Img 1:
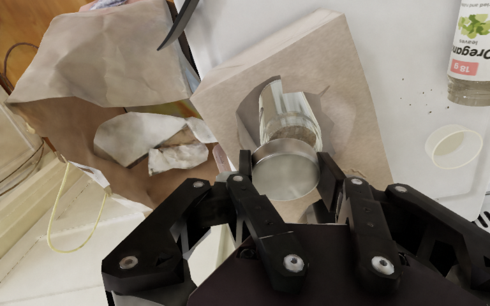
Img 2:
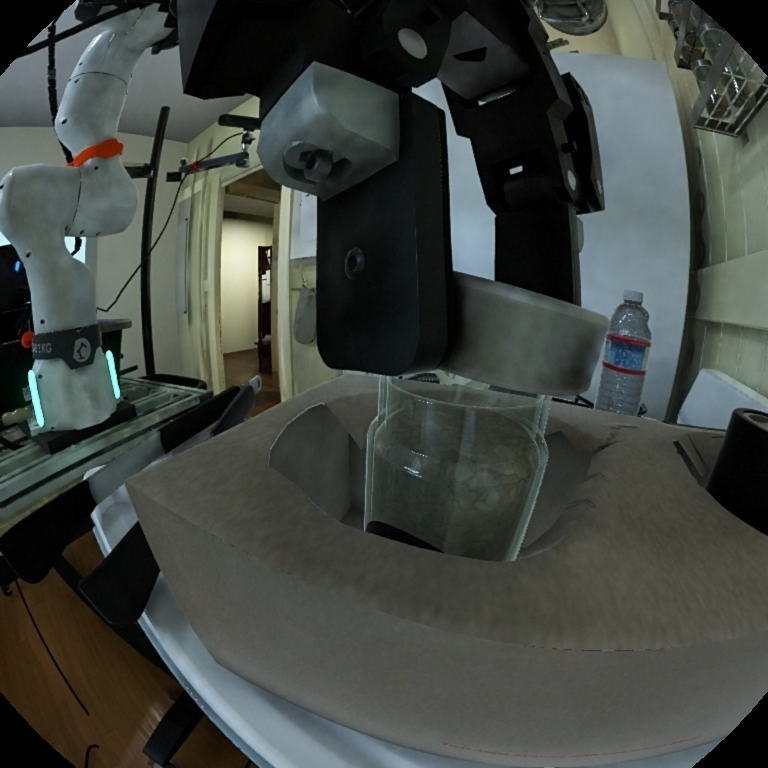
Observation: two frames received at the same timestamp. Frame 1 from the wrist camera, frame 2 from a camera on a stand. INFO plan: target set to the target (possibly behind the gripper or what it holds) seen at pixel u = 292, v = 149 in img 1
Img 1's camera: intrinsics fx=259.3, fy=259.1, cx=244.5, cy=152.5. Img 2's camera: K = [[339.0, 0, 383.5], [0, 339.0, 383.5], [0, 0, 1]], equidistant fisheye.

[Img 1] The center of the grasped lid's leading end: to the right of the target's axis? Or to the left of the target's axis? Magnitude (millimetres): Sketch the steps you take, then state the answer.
Leading end at (282, 164), target at (292, 149)
Gap along the axis ≈ 9.0 mm
Pushed straight on, it lands at (281, 157)
Its miss has a component of 12.7 px left
Scale that way ≈ 1.5 px/mm
Offset = 12.7 / 1.5 = 8.5 mm
Answer: left, 8.5 mm

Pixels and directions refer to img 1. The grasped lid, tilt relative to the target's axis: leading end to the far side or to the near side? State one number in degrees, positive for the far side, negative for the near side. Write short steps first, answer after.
Leading end at (282, 164)
10 mm back along its center line: (284, 175)
If it were straight, that would be at (284, 173)
The difference has a component of 2.1 px to the far side
At about 1.29 px/mm, that's 2.1 / 1.29 = 1.6 mm
Its back end leans asin(1.6 / 10) = 9° that way, so its leading end points to the near side
Answer: -9

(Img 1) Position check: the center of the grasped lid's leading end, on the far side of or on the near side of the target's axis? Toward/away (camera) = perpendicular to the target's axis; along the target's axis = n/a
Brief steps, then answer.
Img 1: leading end at (282, 164), target at (292, 149)
Img 2: leading end at (477, 346), target at (466, 379)
Let g be the gap along the axis, d the offset away from img 1's camera, and s the offset to the right in img 1
s ≈ -8.5 mm
In img 1 it looks 8.2 mm out along the axis: 0.53 g + 0.85 d + 0.04 s = 8.2
In img 2 it looks 6.5 mm out along the axis: 0.97 g - 0.08 d + 0.23 s = 6.5
Solving: g = 9.1 mm, d = 4.4 mm
Answer: far side
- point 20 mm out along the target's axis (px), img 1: (297, 166)
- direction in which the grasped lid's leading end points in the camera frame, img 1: [-0.01, -0.66, 0.76]
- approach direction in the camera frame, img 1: [0.03, -0.53, 0.85]
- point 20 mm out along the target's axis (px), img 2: (475, 289)
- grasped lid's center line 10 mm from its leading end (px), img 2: (490, 296)
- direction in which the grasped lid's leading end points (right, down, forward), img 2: [-0.18, 0.91, 0.36]
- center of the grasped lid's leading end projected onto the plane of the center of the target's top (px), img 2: (472, 392)

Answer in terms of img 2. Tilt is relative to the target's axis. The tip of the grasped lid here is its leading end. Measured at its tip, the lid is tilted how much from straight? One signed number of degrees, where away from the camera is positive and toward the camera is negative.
+3°

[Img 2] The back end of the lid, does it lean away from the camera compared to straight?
No
